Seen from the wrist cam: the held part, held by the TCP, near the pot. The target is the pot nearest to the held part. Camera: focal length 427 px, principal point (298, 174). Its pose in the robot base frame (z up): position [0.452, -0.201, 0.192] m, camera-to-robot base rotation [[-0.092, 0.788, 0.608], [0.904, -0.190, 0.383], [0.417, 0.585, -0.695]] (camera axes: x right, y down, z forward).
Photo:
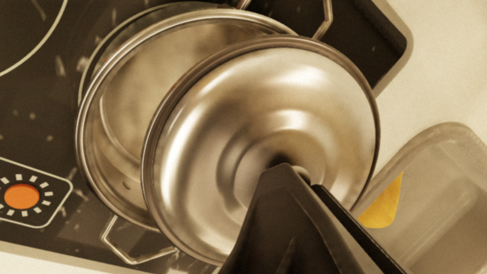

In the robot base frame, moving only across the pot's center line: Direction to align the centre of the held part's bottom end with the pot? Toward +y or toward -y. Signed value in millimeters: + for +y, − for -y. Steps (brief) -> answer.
Move to the right ≈ -12.8 mm, along [-0.43, 0.90, 0.00]
Move further from the camera ≈ -4.6 mm, along [0.90, 0.43, 0.00]
y: -12.8 × 0.9 + -4.6 × 0.43 = -13.5 mm
Answer: -13.5
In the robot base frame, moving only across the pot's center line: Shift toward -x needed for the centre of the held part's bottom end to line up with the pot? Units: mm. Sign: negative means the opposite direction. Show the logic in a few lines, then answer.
Move to the right ≈ -12.8 mm, along [-0.43, 0.90, 0.00]
Move further from the camera ≈ -4.6 mm, along [0.90, 0.43, 0.00]
x: -12.8 × -0.43 + -4.6 × 0.9 = 1.4 mm
Answer: -1.4
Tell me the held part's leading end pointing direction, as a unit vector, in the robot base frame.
[0.18, 0.02, -0.98]
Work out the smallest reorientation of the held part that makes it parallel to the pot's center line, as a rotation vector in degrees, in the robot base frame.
[-1, 10, 0]
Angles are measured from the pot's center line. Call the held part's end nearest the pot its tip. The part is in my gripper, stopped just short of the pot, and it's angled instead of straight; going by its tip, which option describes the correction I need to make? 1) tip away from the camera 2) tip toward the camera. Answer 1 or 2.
2
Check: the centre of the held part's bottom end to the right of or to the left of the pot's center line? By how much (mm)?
12.8 mm right
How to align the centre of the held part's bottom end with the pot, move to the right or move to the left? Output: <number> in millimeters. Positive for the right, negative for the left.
-12.8
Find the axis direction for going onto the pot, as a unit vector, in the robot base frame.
[0.00, 0.00, -1.00]
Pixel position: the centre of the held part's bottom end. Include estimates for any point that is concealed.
(272, 163)
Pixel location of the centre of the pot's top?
(218, 140)
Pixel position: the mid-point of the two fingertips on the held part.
(292, 177)
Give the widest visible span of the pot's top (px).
265
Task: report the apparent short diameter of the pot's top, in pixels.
218
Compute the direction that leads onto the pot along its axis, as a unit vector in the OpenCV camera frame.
[-0.42, -0.59, 0.70]
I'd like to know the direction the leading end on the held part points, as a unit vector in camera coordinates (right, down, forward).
[-0.41, -0.44, 0.80]
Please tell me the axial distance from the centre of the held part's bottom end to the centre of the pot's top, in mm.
22.0
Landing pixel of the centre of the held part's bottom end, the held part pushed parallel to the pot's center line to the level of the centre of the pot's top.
(251, 132)
